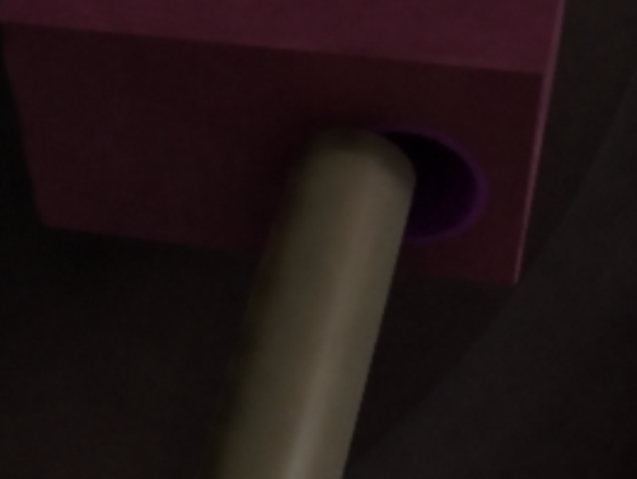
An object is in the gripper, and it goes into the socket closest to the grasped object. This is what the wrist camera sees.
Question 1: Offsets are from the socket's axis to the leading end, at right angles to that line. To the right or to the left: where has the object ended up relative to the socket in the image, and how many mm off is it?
To the left, 4.1 mm
